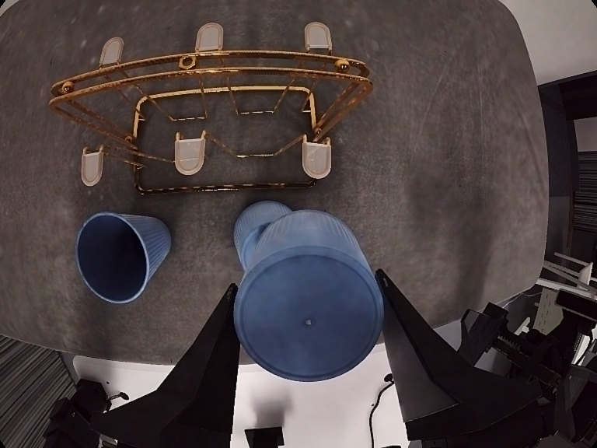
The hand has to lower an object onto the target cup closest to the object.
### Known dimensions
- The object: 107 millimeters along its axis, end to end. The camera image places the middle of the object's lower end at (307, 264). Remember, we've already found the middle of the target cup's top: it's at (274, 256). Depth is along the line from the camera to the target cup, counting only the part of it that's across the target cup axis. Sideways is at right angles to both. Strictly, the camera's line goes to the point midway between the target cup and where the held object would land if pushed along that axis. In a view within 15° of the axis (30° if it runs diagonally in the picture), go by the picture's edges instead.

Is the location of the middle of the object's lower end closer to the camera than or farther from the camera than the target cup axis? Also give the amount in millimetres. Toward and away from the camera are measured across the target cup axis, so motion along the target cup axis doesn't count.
14.1 mm farther

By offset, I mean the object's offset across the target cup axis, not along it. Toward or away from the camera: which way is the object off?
Away from the camera

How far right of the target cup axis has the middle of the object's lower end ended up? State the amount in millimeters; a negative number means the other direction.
19.3

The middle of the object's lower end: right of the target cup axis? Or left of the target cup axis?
Right

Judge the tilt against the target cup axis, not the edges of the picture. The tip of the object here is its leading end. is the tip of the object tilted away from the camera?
yes

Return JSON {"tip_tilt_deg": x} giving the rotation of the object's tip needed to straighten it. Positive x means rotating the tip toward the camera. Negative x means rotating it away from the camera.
{"tip_tilt_deg": 9}

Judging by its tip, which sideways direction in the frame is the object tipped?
Right

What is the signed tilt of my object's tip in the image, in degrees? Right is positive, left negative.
8°

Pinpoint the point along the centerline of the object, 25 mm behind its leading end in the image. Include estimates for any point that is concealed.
(307, 272)

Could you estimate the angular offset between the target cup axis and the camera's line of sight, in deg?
15

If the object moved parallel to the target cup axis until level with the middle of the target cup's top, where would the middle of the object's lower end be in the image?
(303, 259)

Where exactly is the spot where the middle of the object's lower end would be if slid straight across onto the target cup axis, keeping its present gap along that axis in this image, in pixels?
(276, 261)
